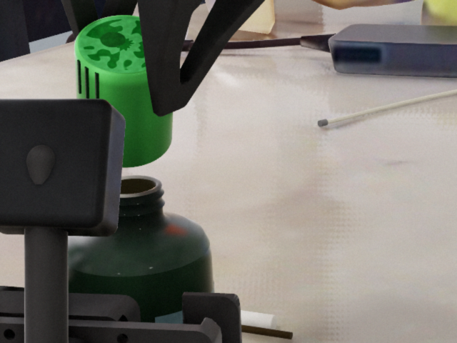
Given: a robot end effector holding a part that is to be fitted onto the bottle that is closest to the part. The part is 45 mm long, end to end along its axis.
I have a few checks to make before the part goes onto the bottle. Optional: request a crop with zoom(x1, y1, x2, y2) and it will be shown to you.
zoom(0, 0, 280, 280)
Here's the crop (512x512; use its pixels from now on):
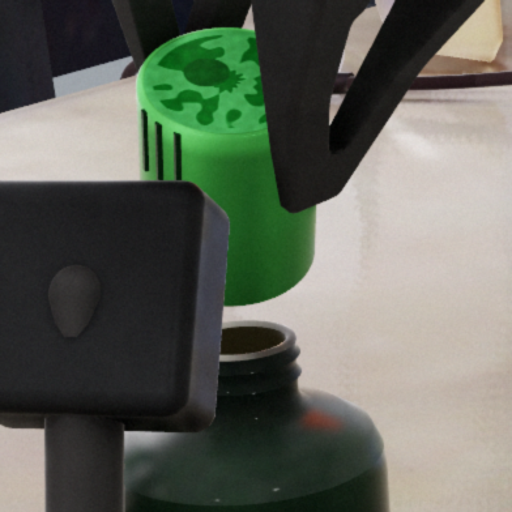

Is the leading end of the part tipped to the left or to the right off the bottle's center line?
Left

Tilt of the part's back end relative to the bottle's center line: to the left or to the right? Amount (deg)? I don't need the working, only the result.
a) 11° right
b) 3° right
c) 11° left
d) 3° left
b

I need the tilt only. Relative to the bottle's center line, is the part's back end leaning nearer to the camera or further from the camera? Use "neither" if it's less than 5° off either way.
Nearer

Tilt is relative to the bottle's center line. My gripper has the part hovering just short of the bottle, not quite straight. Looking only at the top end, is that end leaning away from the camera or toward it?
Toward the camera.
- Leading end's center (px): (228,249)
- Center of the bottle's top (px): (238,337)
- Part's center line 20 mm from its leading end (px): (228,177)
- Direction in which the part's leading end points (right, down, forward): [-0.05, 0.73, 0.69]
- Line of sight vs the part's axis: 48°
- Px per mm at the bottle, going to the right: 4.7
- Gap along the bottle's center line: 2.01 cm
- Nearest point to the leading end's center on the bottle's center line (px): (230,248)
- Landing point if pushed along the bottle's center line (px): (235,338)
